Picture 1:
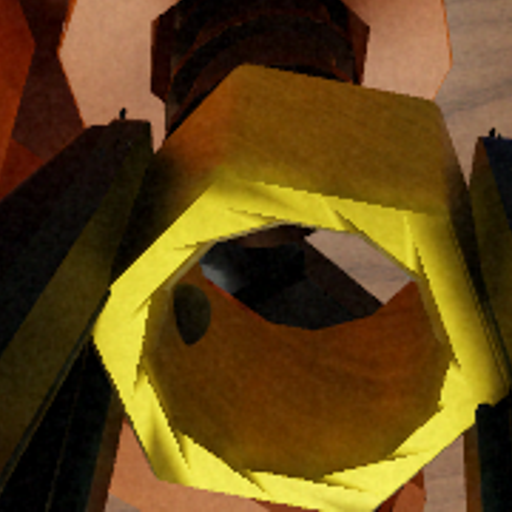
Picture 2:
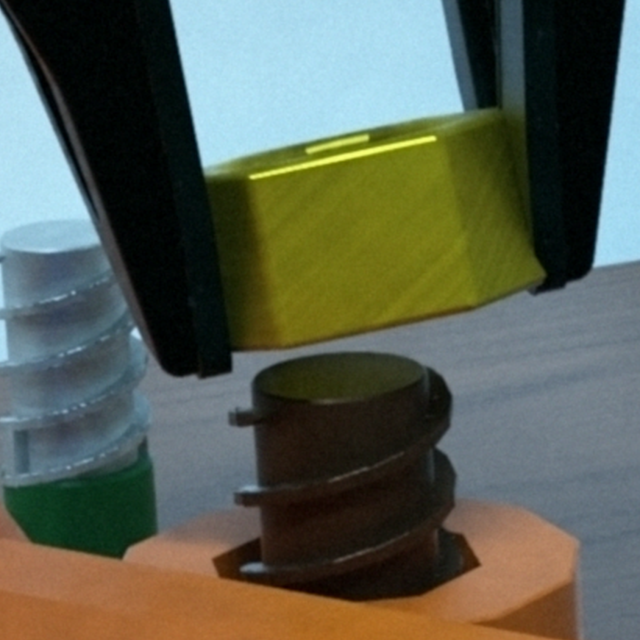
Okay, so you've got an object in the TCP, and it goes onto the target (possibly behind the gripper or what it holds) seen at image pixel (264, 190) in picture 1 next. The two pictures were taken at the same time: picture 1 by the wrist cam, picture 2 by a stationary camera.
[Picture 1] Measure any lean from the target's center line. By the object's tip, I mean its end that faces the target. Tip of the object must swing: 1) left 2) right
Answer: 1

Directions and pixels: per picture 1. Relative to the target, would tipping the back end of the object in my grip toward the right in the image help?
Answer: Yes

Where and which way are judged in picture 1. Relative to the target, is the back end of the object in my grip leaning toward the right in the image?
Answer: No

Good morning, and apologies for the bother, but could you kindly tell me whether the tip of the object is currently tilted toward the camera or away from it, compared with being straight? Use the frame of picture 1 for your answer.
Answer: Away

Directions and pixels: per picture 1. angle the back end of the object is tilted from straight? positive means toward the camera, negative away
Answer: +12.1°

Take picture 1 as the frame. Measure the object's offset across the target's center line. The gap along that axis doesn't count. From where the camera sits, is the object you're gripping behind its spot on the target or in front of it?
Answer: In front

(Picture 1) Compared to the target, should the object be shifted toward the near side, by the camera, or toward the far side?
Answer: Toward the far side, 0.6 mm.

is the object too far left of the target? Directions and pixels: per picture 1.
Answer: no
